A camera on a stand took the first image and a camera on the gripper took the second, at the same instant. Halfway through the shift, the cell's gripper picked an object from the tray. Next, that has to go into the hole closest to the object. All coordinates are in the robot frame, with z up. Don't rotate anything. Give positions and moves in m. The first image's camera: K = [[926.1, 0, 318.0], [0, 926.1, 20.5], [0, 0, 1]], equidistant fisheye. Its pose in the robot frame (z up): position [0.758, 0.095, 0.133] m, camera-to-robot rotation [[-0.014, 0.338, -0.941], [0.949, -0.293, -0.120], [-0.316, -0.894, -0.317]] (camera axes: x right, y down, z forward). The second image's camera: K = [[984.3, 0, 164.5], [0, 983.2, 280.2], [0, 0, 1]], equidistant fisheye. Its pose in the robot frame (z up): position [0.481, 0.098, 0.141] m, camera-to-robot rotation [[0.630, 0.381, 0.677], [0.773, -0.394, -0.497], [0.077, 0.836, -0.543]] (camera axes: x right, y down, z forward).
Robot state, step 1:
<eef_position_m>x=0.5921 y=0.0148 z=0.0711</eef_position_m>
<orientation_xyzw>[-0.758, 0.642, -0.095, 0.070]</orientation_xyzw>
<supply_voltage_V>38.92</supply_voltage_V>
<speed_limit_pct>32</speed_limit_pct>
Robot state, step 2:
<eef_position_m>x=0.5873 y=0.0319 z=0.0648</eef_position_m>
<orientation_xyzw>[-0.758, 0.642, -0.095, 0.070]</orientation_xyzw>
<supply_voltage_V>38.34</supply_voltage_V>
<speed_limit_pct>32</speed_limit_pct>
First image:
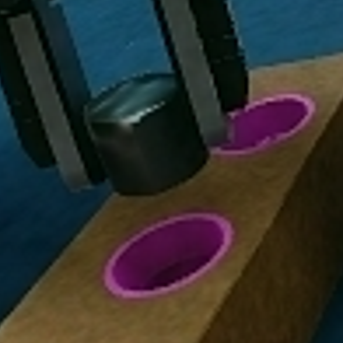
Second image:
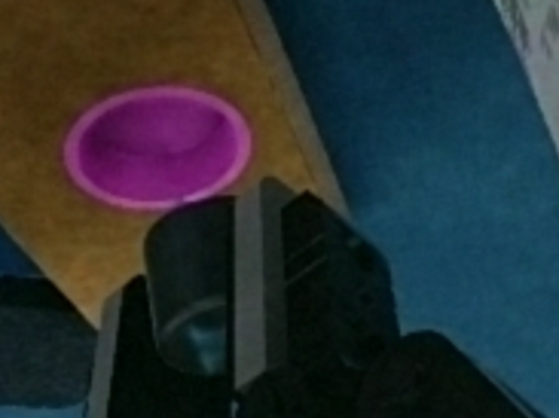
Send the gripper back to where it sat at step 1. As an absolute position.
x=0.5921 y=0.0148 z=0.0711
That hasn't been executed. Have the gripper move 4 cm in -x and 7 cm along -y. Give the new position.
x=0.5473 y=-0.0381 z=0.0648
